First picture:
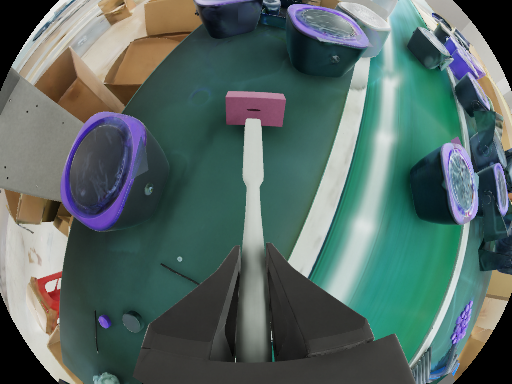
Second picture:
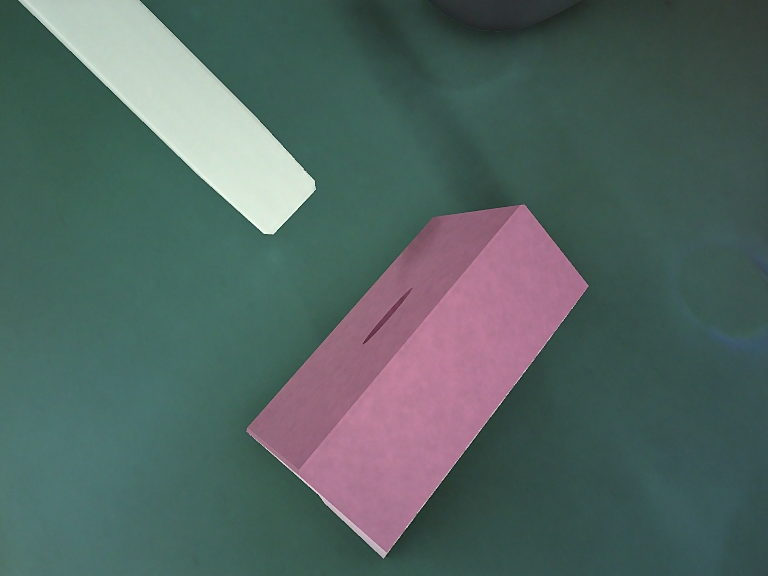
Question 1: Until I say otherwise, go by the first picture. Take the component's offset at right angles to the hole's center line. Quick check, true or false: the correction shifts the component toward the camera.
False
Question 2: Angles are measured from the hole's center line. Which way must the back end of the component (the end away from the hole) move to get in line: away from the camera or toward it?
Toward it
